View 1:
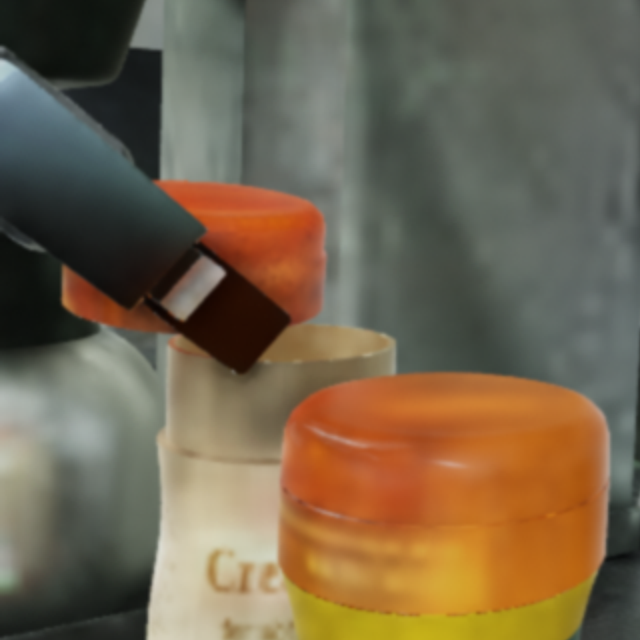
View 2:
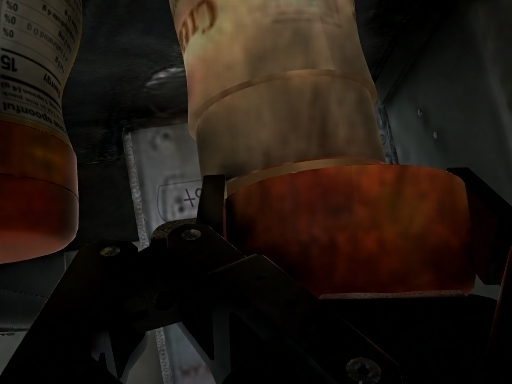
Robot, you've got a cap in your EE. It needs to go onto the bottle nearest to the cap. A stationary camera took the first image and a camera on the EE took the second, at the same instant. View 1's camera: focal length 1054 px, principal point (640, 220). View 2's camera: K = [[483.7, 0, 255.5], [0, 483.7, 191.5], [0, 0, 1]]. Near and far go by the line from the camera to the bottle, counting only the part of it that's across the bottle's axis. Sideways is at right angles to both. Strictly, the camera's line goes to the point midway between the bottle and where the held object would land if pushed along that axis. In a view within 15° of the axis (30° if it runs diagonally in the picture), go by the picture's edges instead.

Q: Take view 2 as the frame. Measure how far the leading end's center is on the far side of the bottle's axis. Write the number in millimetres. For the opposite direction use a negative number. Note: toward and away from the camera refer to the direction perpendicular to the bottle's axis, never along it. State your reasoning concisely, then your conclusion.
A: View 2: leading end at (339, 201), bottle at (295, 189)
View 1: leading end at (197, 301), bottle at (285, 340)
Let g be the gap along the axis, d the offset away from view 2's camera, and s the offset to the right in view 2
s ≈ 14.3 mm
In view 2 it looks 6.2 mm out along the axis: 0.97 g + 0.25 d - 0.01 s = 6.2
In view 1 it looks -26.5 mm across the axis (right is positive): 0.86 d - 0.51 s = -26.5
Solving: g = 12.3 mm, d = -22.3 mm
=> -22.3
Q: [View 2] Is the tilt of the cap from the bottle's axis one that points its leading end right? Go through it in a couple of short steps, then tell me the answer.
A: Leading end at (339, 201)
20 mm back along its center line: (344, 263)
If it were straight, that would be at (351, 262)
The difference has a component of 7.4 px left
At about 3.23 px/mm, that's 7.4 / 3.23 = 2.3 mm
Its tail end leans asin(2.3 / 20) = 7° that way, so its leading end points right
=> yes
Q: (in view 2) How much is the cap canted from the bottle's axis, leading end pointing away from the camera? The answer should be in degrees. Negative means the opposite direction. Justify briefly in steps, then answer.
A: If it were straight, the cap would be seen about 78° from end-on
It's seen about 76° from end-on
Its tail end leans 78 - 76 = 2° towards the camera, so its leading end points away from the camera
=> 2
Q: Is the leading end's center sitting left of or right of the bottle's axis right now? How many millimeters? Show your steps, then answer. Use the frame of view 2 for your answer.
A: Leading end at (339, 201), bottle at (295, 189)
Gap along the axis ≈ 12.4 mm
Pushed straight on, it lands at (331, 165)
Its miss has a component of 40.5 px right
Scale that way ≈ 2.84 px/mm
Offset = 40.5 / 2.84 = 14.3 mm
=> 14.3 mm right
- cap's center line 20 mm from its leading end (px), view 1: (201, 238)
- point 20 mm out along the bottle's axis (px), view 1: (287, 278)
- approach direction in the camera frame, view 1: [-0.05, 1.00, 0.06]
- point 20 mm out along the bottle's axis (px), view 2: (304, 241)
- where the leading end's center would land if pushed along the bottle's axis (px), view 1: (196, 340)
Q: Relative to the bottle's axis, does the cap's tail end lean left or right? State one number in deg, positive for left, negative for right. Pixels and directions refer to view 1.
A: -2
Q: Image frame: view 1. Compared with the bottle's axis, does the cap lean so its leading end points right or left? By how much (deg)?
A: 2 deg left
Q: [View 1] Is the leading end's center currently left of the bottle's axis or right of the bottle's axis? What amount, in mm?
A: 26.5 mm left
